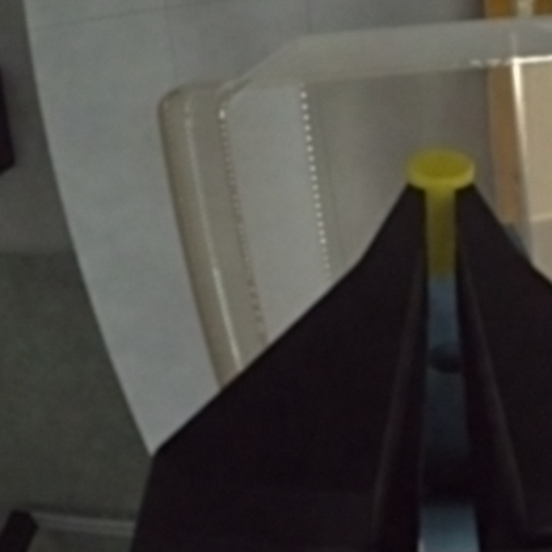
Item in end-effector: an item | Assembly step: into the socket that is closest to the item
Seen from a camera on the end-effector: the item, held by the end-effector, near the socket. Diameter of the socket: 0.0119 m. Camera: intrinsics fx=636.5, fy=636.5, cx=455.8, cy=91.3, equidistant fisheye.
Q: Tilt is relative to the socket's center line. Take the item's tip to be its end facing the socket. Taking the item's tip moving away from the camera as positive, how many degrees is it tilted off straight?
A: 10°
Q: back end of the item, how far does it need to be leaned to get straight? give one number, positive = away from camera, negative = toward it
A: +10°
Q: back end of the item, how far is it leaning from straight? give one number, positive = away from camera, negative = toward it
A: -10°
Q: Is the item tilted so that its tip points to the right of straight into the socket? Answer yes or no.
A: no
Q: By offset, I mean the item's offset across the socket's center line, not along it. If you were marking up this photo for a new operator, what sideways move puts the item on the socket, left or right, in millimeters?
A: Right, 2.4 mm
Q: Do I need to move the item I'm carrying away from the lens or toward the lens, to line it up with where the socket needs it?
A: I need to move it away from the lens.
